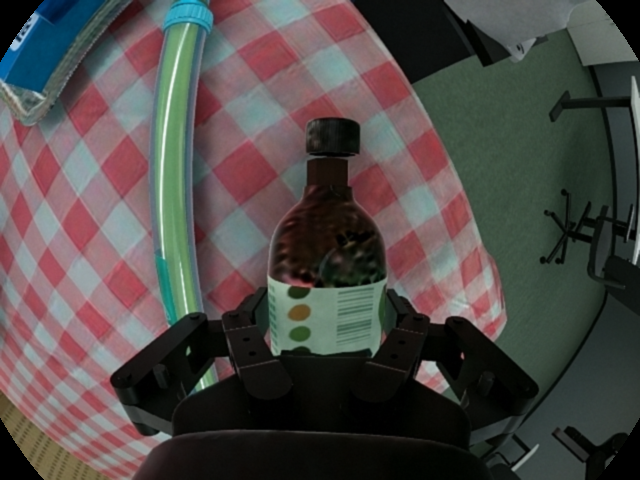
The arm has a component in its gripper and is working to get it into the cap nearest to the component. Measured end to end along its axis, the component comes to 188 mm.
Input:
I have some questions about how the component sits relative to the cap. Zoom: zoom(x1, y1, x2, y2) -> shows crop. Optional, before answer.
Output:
zoom(230, 90, 440, 300)
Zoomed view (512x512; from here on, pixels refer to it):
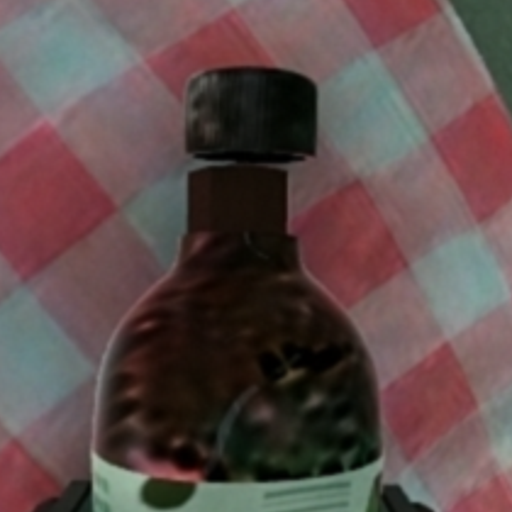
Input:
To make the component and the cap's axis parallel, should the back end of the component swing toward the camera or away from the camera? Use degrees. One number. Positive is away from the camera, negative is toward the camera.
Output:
8
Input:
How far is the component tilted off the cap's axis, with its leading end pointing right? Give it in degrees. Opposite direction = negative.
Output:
-1
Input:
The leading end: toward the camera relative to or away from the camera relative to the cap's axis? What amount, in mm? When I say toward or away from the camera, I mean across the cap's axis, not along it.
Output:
Hard to tell from this view: somewhere between 0.0 mm and 22.0 mm away. I'd look again from closer, or from another side.
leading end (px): (239, 174)
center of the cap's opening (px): (250, 157)
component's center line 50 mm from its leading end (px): (237, 399)
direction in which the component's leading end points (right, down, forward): [0.01, -0.99, -0.10]
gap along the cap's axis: 3.6 mm
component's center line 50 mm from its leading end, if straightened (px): (235, 392)
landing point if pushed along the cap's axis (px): (239, 159)
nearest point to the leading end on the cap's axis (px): (249, 173)
